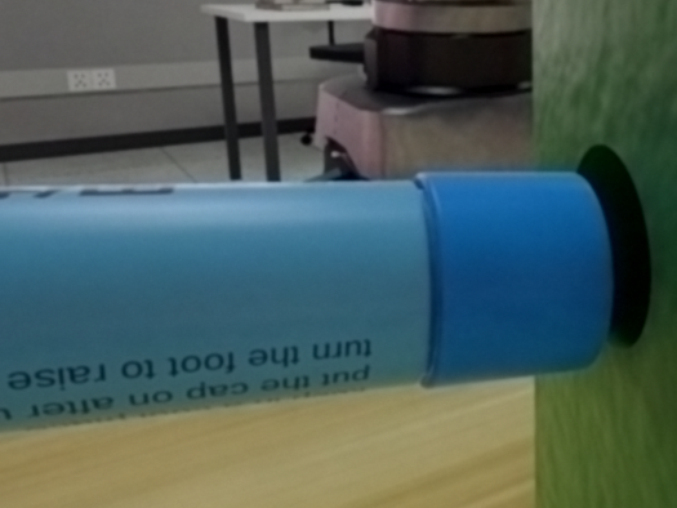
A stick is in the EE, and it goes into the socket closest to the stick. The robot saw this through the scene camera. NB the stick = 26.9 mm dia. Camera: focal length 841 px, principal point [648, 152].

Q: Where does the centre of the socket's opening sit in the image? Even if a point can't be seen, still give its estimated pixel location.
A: [606, 246]
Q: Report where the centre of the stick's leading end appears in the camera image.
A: [576, 269]
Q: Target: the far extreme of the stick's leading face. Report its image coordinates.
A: [545, 272]
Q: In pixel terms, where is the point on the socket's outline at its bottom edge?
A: [620, 351]
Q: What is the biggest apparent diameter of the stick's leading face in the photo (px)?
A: 197 px
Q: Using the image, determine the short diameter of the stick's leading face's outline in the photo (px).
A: 69 px
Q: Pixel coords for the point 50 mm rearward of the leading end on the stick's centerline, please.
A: [141, 298]
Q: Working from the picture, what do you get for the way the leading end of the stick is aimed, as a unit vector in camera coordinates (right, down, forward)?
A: [0.90, 0.00, 0.43]
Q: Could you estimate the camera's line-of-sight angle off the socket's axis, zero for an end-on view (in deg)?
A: 68.9°
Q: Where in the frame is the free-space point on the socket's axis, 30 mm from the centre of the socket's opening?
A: [375, 276]
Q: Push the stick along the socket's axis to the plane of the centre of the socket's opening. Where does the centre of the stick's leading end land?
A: [606, 265]
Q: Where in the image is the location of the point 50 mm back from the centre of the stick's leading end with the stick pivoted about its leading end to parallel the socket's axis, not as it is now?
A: [144, 331]
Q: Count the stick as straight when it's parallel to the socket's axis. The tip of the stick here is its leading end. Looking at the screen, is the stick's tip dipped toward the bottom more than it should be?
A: Yes
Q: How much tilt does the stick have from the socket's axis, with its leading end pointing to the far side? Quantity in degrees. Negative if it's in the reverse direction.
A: 1.4
